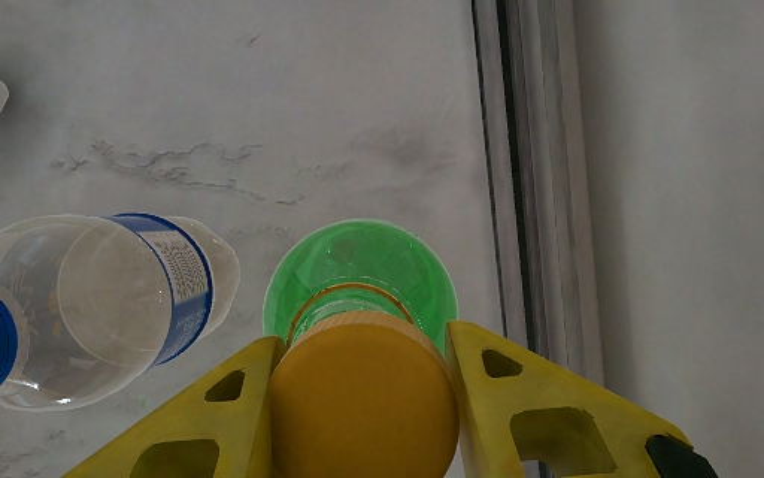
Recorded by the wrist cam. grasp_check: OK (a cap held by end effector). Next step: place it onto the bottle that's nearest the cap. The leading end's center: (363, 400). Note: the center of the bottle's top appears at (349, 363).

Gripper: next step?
Shift the cap 3.7 mm to the left. Then push it straight on.
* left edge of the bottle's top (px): (287, 363)
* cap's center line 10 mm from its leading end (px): (360, 419)
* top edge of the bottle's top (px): (349, 301)
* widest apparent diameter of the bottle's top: 123 px
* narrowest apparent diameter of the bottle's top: 120 px
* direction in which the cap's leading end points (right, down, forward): [0.02, -0.01, 1.00]
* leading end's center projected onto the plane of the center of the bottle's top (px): (367, 367)
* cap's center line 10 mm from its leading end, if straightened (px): (361, 421)
